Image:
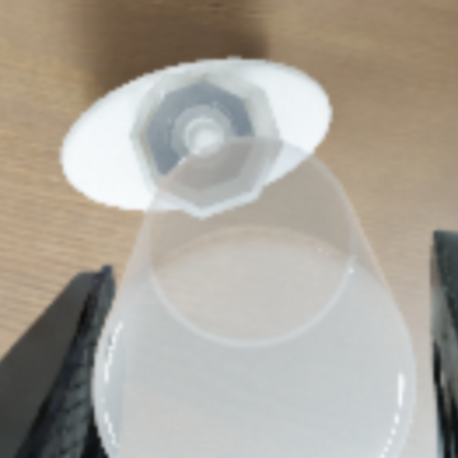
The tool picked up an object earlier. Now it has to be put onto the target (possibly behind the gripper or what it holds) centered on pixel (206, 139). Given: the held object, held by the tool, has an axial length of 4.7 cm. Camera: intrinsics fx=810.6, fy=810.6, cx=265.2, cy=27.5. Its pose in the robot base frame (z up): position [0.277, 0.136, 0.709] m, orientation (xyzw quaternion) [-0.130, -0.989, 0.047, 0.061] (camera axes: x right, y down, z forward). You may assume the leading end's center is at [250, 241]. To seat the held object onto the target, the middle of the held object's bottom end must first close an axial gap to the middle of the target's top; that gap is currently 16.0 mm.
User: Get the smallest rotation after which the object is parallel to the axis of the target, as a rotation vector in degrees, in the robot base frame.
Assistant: [7, -6, 0]

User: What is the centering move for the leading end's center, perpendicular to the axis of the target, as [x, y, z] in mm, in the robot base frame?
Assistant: [1.9, -15.6, 0.0]

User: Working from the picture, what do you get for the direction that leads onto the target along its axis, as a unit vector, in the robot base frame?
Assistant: [0.00, 0.00, -1.00]

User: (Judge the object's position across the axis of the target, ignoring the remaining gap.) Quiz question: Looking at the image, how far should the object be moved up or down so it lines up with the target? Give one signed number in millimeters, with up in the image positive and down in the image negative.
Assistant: +15 mm

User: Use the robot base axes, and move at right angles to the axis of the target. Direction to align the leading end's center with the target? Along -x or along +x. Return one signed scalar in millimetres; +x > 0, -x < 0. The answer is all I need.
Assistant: 2

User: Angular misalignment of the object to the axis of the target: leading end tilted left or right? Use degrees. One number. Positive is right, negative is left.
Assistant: 4

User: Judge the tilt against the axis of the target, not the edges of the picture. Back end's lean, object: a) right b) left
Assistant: b

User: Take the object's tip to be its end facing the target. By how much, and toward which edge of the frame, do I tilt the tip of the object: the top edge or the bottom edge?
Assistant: 8° toward the bottom edge

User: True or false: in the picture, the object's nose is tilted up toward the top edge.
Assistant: True

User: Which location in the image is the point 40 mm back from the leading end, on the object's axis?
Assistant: [254, 360]

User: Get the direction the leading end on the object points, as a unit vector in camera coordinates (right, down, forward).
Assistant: [-0.03, -0.03, 1.00]

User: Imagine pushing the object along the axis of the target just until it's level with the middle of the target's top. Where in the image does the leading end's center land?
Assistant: [241, 227]

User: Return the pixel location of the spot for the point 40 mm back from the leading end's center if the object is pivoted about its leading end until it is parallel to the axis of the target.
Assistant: [286, 302]

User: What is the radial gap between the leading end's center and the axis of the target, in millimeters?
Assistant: 16 mm
